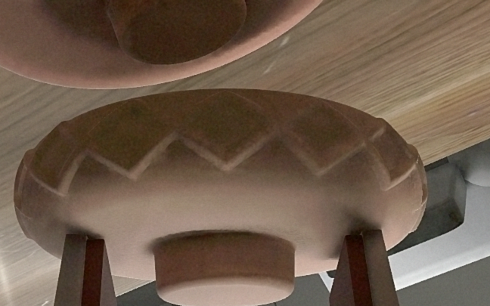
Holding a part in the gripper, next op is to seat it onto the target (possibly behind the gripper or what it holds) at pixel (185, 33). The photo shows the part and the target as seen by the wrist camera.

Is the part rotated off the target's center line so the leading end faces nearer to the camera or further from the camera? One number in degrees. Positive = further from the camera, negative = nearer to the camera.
1.8
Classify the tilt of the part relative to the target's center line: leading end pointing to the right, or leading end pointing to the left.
Right
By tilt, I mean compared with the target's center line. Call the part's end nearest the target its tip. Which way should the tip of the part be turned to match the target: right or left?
Left
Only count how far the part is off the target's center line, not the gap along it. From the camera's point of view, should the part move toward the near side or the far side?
Toward the near side.
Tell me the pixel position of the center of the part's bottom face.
[222, 163]
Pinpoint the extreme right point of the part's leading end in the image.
[404, 153]
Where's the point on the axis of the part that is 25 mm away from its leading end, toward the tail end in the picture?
[225, 289]
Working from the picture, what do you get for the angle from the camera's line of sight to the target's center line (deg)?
60.7°
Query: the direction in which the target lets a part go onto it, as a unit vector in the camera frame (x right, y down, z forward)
[-0.30, -0.93, 0.23]
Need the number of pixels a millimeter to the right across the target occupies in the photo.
5.2
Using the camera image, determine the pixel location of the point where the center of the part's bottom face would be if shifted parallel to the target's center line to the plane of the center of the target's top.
[187, 50]
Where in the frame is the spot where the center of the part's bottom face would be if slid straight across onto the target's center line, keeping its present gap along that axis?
[222, 150]
